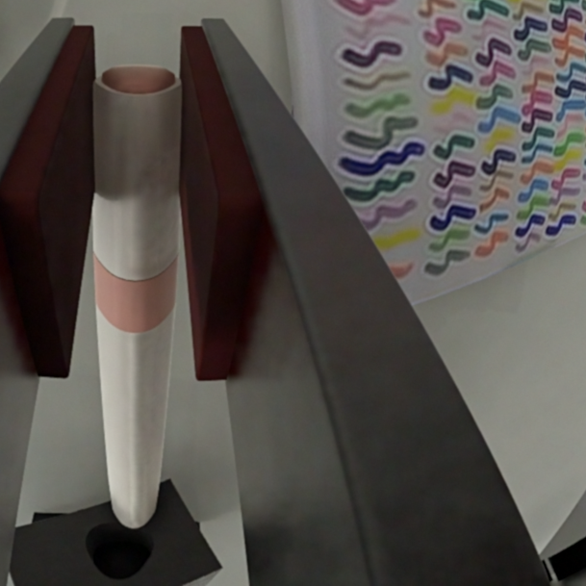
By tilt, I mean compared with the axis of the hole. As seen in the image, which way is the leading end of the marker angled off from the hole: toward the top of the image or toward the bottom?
bottom
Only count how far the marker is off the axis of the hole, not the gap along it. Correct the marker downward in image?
Yes
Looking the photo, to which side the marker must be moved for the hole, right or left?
Left
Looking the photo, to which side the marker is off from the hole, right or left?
Right
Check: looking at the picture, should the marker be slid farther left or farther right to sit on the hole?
Farther left
